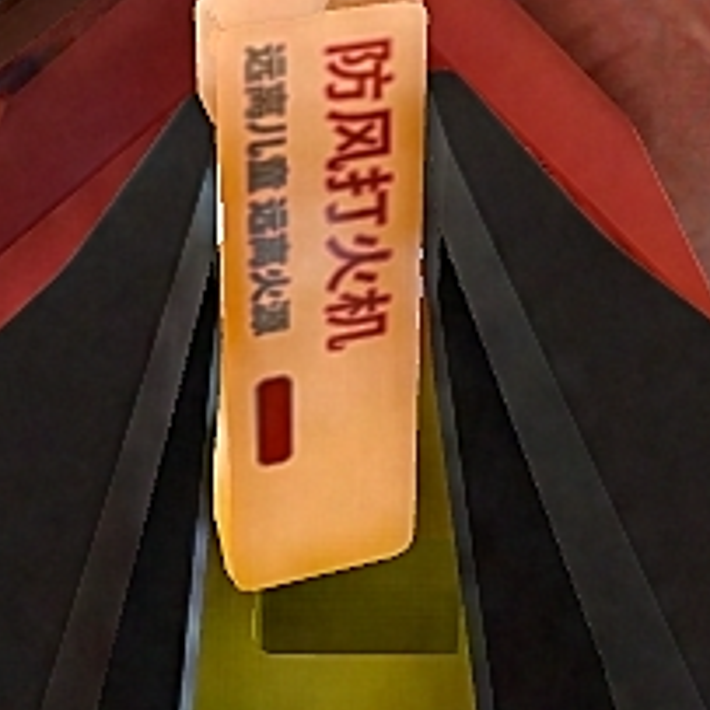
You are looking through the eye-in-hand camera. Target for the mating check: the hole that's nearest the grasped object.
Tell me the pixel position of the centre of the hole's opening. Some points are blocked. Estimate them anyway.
(365, 593)

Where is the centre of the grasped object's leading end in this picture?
(313, 539)

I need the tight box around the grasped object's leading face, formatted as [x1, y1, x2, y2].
[216, 481, 414, 603]

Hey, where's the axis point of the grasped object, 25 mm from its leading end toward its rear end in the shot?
(312, 343)

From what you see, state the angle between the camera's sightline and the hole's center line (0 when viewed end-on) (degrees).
38.8

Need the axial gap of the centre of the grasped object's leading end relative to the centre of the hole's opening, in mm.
1

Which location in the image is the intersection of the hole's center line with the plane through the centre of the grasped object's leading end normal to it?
(366, 584)

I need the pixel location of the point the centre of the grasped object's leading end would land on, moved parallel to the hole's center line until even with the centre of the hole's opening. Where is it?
(313, 547)

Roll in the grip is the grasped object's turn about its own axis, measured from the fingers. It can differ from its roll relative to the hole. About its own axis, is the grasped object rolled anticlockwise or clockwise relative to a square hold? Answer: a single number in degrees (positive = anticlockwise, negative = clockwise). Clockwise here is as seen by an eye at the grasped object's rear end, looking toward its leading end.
14.1

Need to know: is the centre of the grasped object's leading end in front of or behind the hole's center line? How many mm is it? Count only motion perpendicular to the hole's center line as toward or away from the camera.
5 mm behind

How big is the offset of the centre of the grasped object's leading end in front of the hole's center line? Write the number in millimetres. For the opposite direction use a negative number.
-5

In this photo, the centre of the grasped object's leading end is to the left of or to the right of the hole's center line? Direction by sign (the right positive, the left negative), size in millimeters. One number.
-5

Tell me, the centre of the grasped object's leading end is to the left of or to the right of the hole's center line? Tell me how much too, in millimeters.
5 mm left

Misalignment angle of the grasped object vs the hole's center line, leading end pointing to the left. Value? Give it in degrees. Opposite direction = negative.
-1.2

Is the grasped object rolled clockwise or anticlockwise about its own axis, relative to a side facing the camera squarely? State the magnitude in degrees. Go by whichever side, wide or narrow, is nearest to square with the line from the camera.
14.6 degrees anticlockwise

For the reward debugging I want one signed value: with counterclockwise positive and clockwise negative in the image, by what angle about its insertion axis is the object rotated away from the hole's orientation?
14.5°

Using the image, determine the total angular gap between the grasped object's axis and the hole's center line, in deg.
1.2
